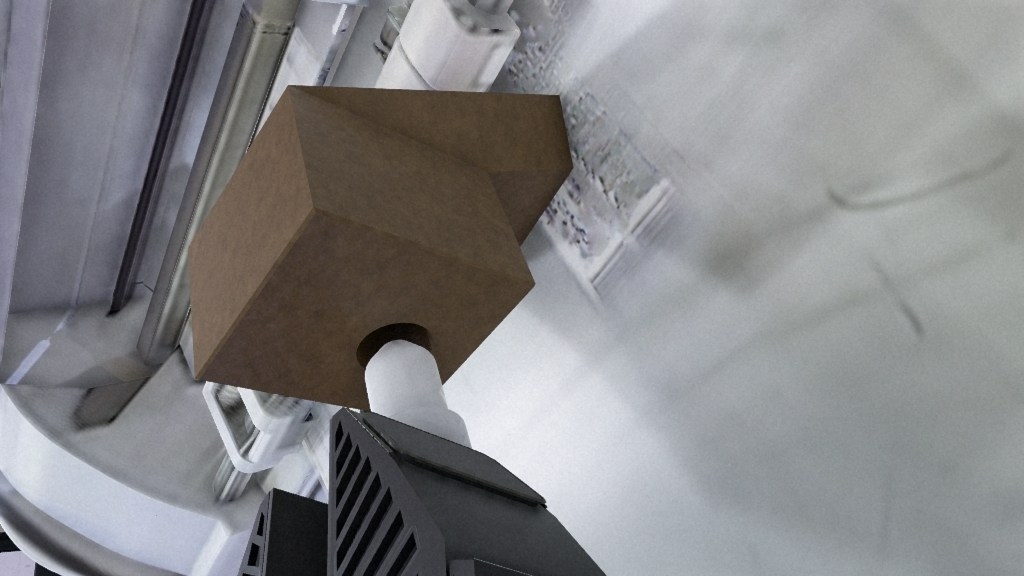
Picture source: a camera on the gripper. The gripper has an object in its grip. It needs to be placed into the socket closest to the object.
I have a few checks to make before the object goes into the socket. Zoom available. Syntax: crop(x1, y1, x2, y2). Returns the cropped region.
crop(300, 250, 500, 450)
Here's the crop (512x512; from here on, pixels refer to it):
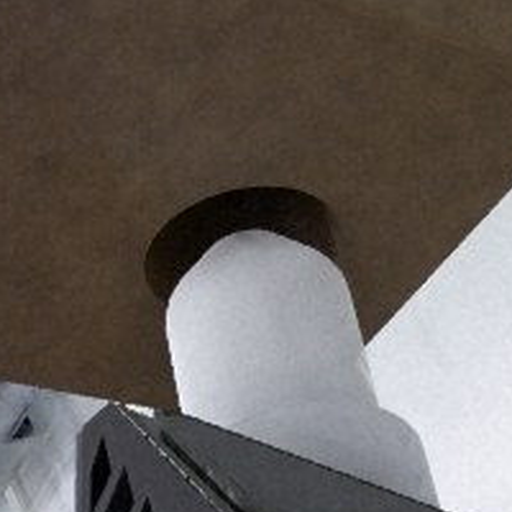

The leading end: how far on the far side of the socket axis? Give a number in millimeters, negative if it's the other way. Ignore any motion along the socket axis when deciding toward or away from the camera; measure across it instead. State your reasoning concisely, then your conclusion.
Leading end at (245, 254), socket at (243, 253)
Gap along the axis ≈ 5.5 mm
Pushed straight in, it lands at (232, 202)
Its miss has a component of 51.9 px towards the camera
Scale that way ≈ 7.86 px/mm
Offset = 51.9 / 7.86 = 6.6 mm
So: -6.6

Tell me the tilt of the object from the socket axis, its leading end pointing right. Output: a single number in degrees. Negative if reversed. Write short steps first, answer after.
Leading end at (245, 254)
10 mm back along its center line: (268, 355)
If it were straight, that would be at (272, 356)
The difference has a component of 3.5 px left
At about 13.57 px/mm, that's 3.5 / 13.57 = 0.3 mm
Its rear end leans asin(0.3 / 10) = 2° that way, so its leading end points right
So: 2

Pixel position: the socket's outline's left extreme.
(145, 279)

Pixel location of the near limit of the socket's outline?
(227, 190)
